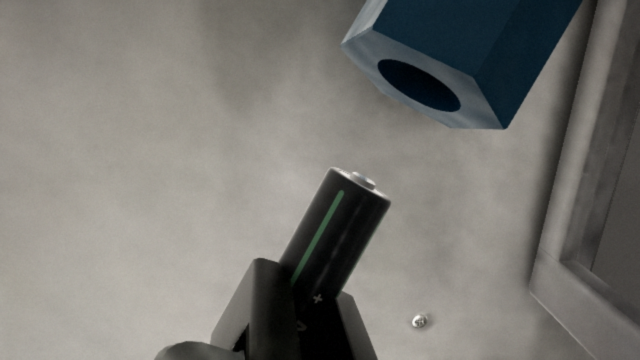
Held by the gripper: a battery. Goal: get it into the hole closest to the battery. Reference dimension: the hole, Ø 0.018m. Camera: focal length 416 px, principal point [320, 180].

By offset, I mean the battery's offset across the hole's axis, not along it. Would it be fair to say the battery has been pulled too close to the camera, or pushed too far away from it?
pushed

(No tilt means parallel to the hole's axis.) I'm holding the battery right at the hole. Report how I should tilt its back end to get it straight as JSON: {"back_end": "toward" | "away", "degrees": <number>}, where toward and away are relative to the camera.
{"back_end": "toward", "degrees": 9}
